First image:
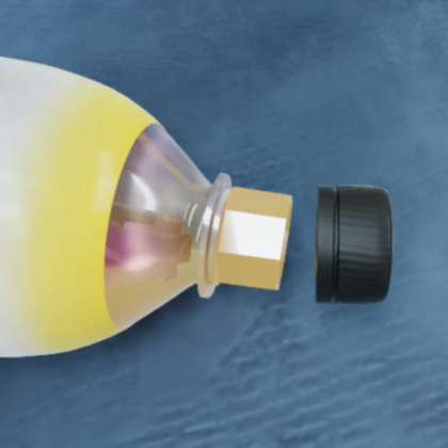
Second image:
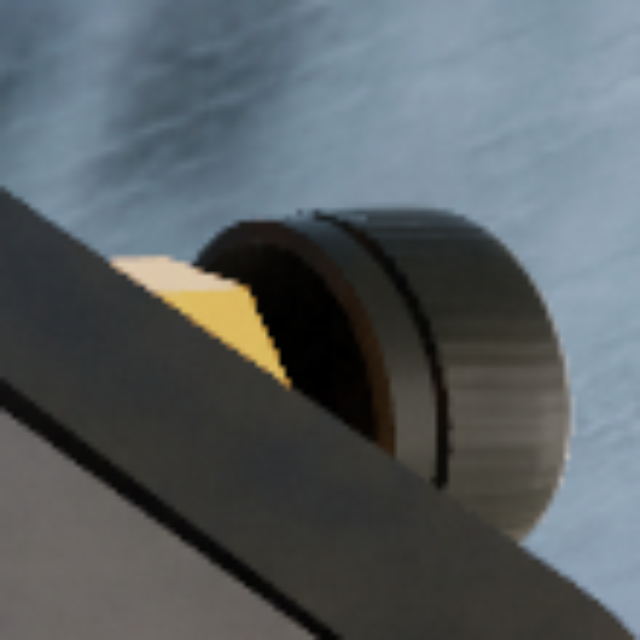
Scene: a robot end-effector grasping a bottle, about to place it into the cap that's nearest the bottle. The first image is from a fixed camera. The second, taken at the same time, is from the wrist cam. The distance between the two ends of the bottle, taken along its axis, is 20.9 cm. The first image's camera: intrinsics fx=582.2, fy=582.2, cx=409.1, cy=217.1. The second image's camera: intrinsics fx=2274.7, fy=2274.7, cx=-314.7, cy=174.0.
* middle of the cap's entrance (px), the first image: [316, 244]
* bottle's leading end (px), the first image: [285, 243]
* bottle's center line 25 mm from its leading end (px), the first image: [177, 229]
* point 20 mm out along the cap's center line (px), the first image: [231, 243]
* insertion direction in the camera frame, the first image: [0.99, 0.02, 0.16]
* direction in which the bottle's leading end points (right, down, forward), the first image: [0.98, 0.14, 0.16]
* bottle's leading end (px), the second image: [187, 416]
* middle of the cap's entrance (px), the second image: [270, 407]
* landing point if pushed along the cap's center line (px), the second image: [270, 405]
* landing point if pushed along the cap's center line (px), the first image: [316, 244]

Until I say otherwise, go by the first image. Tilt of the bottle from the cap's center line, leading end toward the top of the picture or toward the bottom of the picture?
down

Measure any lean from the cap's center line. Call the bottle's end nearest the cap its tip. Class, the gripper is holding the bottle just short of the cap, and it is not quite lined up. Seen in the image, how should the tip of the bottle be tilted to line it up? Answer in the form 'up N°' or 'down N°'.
up 7°

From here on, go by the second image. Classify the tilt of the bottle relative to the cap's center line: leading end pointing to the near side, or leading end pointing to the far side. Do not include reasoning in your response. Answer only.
far side
